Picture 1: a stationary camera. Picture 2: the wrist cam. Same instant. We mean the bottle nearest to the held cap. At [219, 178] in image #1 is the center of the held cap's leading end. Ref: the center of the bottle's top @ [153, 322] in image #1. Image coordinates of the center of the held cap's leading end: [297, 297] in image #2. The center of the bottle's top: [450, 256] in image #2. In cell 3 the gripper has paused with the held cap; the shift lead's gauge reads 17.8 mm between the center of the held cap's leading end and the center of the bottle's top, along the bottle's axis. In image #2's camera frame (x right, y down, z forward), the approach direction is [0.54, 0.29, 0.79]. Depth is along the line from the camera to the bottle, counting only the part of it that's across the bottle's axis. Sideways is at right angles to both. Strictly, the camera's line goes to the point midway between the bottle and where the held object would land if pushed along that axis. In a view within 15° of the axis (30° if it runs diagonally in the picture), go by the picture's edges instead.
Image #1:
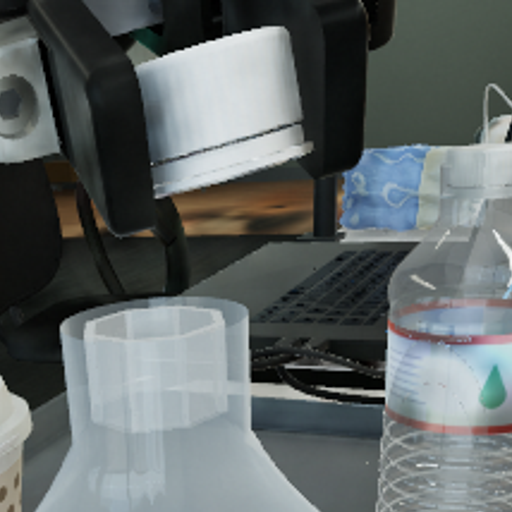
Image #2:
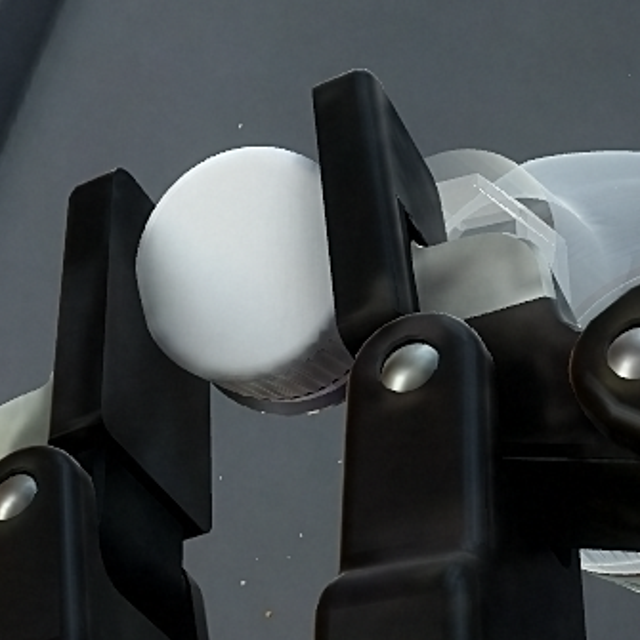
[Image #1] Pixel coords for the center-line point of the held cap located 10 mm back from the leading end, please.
[205, 103]
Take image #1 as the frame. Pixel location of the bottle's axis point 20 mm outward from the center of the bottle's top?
[144, 175]
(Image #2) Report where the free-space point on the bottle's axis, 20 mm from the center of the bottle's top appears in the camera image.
[371, 201]
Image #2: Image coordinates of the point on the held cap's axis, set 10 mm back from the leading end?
[264, 275]
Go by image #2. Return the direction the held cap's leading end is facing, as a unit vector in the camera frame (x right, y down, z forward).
[0.39, 0.25, 0.89]
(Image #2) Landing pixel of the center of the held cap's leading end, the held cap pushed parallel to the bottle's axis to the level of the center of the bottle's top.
[372, 337]
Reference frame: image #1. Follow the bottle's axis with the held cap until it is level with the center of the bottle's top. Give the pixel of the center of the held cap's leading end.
[223, 303]
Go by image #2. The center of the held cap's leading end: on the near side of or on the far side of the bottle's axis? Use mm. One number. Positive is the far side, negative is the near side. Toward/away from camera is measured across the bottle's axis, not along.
3
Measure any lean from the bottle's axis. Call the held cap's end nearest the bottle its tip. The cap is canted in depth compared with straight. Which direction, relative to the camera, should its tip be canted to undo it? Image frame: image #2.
Toward the camera
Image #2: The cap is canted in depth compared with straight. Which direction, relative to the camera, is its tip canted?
Away from the camera
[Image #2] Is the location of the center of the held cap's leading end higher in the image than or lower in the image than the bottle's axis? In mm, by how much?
13 mm lower
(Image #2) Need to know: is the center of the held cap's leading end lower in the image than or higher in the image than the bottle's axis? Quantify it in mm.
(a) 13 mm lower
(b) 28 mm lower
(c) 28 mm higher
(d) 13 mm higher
a
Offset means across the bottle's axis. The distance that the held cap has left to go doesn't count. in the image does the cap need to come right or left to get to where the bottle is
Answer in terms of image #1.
left
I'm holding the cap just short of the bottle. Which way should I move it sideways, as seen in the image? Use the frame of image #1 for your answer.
Left.
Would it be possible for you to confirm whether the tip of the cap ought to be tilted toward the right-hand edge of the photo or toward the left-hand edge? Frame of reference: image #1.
It ought to be tilted toward the left-hand edge.
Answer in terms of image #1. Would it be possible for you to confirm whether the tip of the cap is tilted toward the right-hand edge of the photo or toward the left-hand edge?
It is tilted toward the right-hand edge.
